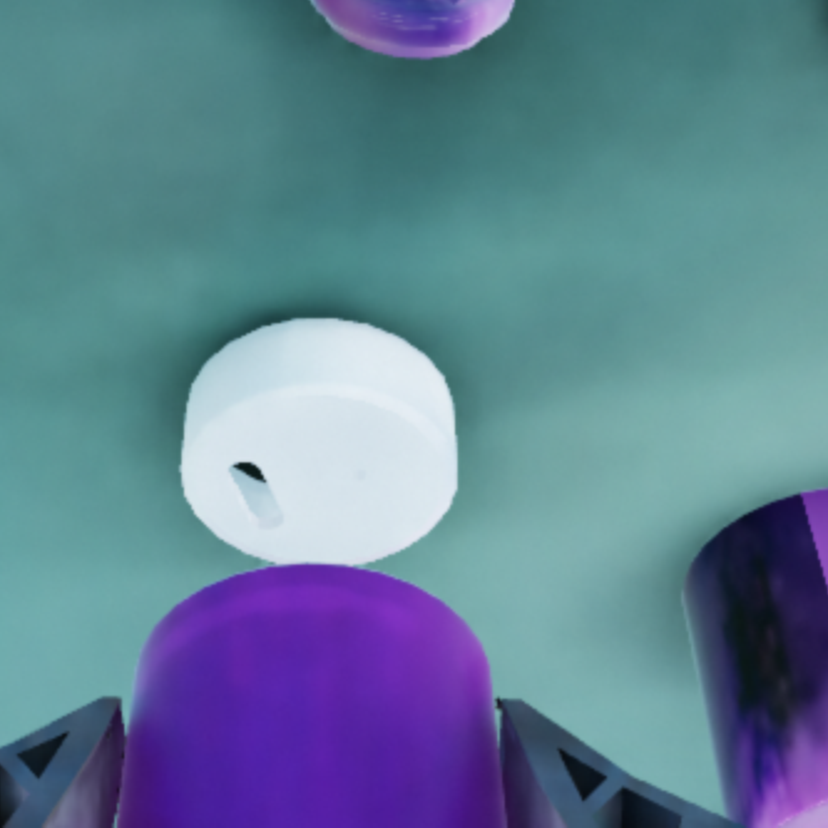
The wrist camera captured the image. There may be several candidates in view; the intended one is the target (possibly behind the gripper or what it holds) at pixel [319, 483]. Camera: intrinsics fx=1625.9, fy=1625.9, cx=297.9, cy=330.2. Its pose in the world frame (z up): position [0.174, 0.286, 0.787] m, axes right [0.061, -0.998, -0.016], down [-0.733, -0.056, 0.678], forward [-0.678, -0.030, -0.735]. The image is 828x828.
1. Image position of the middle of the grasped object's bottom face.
(312, 686)
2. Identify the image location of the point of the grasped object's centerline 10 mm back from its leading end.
(312, 795)
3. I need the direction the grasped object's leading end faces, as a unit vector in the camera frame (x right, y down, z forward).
[0.01, -0.61, 0.79]
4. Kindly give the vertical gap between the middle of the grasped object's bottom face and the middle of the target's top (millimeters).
17
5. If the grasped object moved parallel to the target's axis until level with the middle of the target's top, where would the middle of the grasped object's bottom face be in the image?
(314, 516)
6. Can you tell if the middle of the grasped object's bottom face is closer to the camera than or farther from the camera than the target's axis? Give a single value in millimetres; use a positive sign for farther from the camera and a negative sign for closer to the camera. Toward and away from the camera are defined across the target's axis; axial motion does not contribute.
4
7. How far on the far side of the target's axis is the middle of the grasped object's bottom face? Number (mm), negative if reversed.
4
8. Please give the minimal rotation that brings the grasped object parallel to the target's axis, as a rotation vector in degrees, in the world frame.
[0, -5, 0]
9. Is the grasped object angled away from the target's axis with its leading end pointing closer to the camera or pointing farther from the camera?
Farther
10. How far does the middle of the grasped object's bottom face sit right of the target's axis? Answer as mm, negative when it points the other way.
0
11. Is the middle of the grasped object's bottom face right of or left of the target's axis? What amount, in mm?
0 mm
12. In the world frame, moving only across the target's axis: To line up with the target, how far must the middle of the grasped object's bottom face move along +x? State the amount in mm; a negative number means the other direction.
4
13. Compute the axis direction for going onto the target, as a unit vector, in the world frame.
[0.00, 0.00, -1.00]
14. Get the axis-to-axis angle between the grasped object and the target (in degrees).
5
